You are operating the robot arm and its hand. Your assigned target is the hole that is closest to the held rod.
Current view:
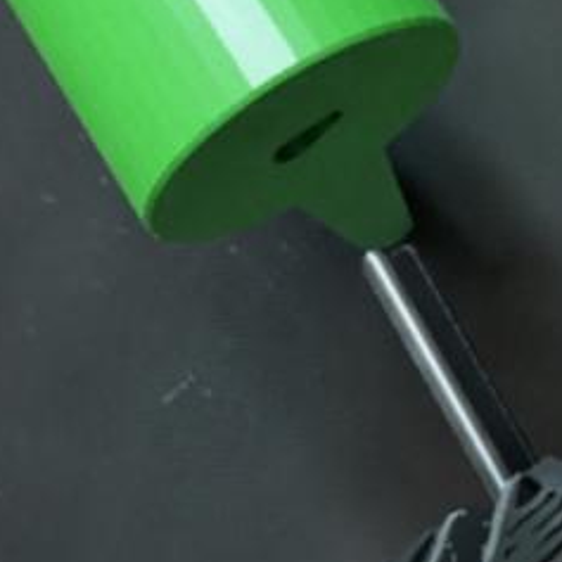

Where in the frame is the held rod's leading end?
(382, 246)

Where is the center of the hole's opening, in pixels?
(308, 138)

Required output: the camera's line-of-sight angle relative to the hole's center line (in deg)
72

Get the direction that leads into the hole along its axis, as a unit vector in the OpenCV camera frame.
[-0.53, -0.81, 0.24]

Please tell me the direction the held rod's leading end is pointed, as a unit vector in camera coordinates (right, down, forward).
[-0.48, -0.84, 0.24]

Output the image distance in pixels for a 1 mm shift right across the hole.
10.3

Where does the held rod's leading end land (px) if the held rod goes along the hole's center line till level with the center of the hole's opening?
(294, 110)

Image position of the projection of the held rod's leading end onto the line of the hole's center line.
(392, 267)

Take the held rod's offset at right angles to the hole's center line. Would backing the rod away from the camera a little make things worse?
No

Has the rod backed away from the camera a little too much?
No

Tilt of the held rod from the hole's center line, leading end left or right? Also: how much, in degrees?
3° right

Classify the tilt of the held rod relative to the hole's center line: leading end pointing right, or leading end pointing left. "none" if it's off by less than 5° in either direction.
none
